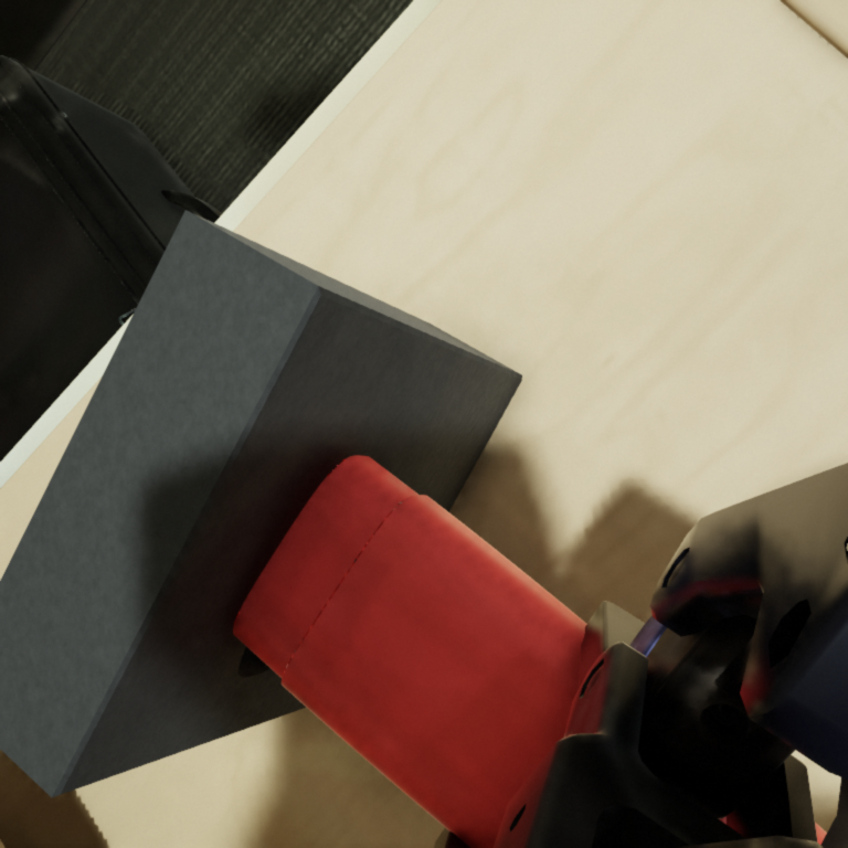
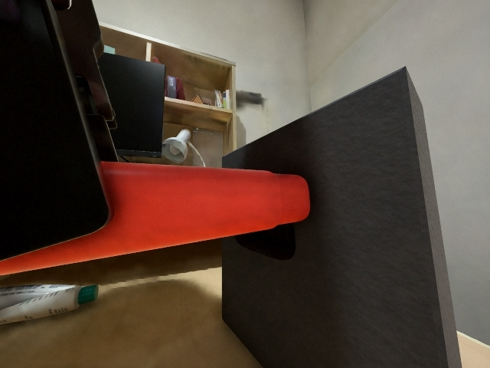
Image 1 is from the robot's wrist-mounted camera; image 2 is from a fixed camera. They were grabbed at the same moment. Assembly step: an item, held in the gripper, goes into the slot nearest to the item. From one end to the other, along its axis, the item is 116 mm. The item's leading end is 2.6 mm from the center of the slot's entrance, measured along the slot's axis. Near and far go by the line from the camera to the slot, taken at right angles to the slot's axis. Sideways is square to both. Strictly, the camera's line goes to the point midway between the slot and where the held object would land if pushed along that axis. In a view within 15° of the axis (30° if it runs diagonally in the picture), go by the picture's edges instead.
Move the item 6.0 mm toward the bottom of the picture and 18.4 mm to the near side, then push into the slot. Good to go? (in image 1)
No. That move goes the wrong way. Tilt the item's back end 4° toward the top of the picture and 4° to the near side, pivoting on its leading end. Shift the item 6.0 mm toward the bottom of the picture and 18.4 mm to the far side. Then slide it straight in.
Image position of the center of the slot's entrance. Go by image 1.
[302, 584]
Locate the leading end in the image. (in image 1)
[300, 544]
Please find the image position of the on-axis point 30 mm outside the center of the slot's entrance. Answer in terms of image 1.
[421, 670]
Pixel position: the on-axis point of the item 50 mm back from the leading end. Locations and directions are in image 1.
[515, 724]
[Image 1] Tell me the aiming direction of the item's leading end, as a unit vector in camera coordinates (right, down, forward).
[-0.76, -0.57, 0.33]
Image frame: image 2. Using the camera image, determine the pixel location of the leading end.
[270, 198]
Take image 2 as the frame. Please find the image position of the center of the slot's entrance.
[257, 231]
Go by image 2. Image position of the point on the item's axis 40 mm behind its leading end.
[167, 204]
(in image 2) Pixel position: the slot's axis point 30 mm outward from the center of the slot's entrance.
[197, 241]
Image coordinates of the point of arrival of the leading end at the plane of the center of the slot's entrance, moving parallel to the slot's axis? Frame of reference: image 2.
[274, 198]
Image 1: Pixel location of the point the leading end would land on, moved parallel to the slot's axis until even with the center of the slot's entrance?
[290, 536]
